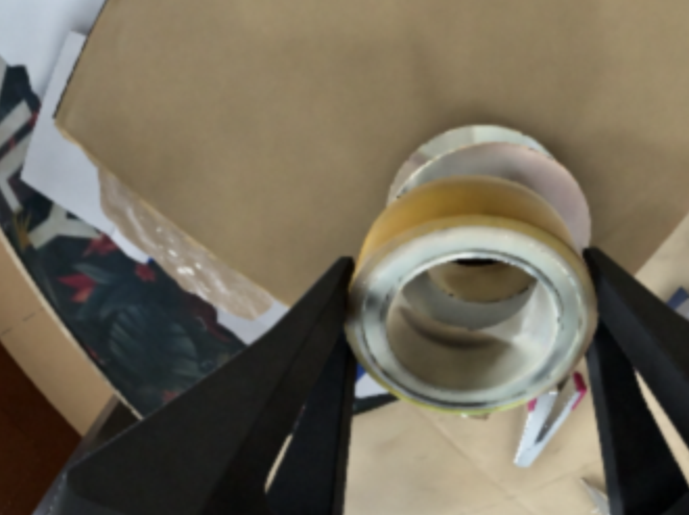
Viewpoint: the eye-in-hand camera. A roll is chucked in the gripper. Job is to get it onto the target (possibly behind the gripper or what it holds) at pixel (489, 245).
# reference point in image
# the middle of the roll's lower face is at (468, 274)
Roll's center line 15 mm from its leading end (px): (471, 309)
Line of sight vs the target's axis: 28°
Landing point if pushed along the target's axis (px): (465, 260)
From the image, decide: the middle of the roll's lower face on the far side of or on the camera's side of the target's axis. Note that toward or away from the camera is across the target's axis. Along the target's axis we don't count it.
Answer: Far side
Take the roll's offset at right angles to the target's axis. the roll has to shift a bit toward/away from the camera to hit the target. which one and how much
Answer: toward, 3 mm
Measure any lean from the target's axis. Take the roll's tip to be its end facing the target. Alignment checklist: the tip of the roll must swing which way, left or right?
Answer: left
